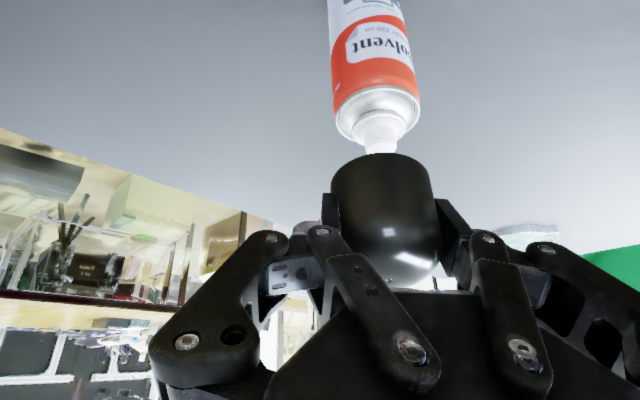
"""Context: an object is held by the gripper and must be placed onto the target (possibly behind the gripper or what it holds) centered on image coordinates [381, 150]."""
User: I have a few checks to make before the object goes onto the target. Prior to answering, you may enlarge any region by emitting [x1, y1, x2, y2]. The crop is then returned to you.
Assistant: [260, 90, 500, 330]
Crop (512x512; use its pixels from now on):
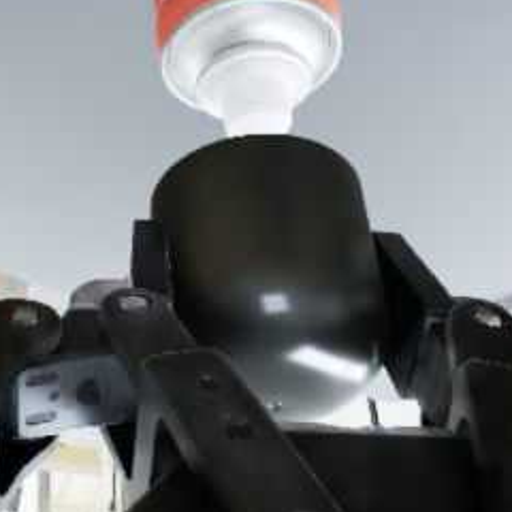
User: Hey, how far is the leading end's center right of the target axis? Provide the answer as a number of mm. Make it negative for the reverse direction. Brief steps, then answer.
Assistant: Leading end at (254, 208), target at (258, 128)
Gap along the axis ≈ 25.3 mm
Pushed straight on, it lands at (244, 124)
Its miss has a component of 13.6 px left
Scale that way ≈ 3.81 px/mm
Offset = 13.6 / 3.81 = 3.6 mm
=> -3.6
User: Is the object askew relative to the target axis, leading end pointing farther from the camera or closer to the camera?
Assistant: Farther
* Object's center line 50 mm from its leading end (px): (273, 392)
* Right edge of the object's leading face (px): (362, 195)
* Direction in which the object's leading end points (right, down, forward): [0.03, -0.79, 0.61]
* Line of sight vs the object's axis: 50 degrees
